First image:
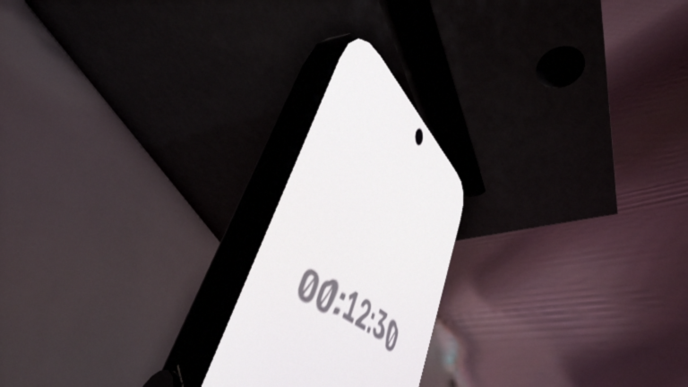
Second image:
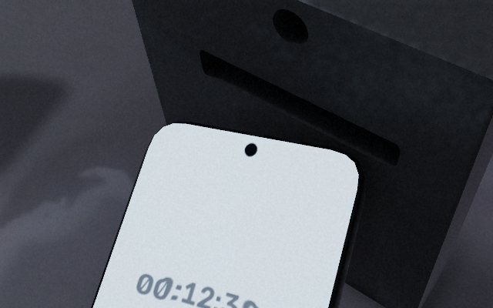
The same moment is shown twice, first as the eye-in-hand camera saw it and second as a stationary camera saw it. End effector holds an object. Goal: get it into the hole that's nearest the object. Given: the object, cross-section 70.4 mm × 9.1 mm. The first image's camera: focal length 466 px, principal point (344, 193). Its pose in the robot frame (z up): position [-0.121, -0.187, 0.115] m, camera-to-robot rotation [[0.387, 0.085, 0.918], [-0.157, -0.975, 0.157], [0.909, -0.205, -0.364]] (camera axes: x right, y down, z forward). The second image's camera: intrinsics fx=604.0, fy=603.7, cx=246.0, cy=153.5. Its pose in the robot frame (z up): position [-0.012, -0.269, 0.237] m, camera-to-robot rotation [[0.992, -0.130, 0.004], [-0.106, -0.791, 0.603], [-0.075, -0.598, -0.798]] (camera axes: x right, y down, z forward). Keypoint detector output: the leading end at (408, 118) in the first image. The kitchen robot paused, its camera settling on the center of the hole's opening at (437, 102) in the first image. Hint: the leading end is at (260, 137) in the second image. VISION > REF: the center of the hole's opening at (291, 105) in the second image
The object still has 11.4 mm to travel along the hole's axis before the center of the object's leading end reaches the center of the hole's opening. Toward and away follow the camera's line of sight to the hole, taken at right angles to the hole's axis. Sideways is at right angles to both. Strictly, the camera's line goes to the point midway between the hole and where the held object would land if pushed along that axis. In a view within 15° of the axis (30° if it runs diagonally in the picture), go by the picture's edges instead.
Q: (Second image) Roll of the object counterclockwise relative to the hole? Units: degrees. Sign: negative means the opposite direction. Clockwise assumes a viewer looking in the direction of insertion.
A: 4
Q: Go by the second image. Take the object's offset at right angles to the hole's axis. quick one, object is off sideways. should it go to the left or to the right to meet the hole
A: to the right
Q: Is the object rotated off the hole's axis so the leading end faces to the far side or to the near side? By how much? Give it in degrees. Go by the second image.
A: near side, 10 degrees
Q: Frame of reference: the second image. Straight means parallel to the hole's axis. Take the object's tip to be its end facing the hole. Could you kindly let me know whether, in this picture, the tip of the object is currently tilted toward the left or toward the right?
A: The tip is tilted toward the left.
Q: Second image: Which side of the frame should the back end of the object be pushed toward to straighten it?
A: Left
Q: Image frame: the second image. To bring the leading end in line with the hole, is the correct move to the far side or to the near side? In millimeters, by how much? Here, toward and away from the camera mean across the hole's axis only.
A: near side, 7.5 mm
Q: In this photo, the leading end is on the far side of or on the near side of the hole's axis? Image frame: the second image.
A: far side
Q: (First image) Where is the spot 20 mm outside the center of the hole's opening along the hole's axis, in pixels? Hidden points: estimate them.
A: (437, 144)
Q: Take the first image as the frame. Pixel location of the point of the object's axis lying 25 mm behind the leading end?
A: (380, 203)
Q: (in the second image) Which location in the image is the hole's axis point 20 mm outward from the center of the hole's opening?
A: (253, 149)
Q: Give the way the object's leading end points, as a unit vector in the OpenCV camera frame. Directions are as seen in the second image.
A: [0.28, -0.93, 0.26]
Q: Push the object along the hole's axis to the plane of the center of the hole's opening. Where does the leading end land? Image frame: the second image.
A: (281, 113)
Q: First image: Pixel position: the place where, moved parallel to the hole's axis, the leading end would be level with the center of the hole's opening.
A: (410, 96)
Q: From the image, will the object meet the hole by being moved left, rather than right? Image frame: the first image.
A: No
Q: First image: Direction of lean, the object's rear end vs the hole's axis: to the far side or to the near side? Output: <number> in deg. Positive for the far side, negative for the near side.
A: 23
